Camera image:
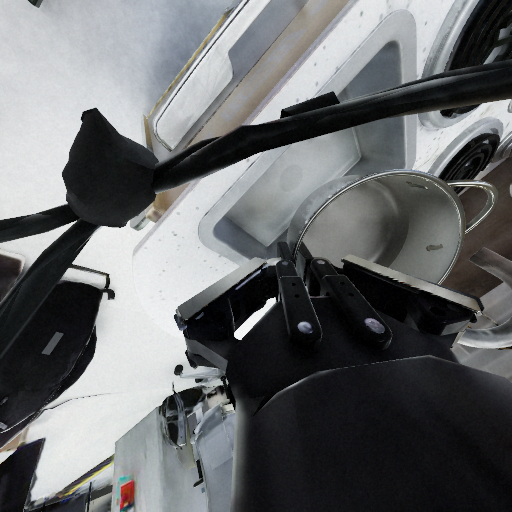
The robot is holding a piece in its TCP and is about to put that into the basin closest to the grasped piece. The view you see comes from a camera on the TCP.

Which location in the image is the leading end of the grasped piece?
(340, 235)
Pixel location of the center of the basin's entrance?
(321, 198)
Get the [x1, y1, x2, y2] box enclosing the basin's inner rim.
[206, 27, 407, 280]
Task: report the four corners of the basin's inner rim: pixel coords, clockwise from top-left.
(401, 27), (407, 171), (283, 280), (206, 233)
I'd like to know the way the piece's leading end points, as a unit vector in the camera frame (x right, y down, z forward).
[-0.05, -0.44, 0.89]
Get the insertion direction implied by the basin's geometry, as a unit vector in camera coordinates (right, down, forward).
[-0.40, -0.63, 0.66]
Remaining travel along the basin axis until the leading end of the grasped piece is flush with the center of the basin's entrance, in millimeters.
51 mm
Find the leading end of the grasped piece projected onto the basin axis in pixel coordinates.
(353, 220)
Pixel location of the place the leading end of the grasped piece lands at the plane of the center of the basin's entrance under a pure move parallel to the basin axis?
(311, 211)
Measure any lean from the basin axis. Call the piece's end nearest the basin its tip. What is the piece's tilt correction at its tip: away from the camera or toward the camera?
The tip needs 26.6° toward the camera.
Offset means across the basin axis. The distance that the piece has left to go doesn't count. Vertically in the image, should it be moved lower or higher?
Higher
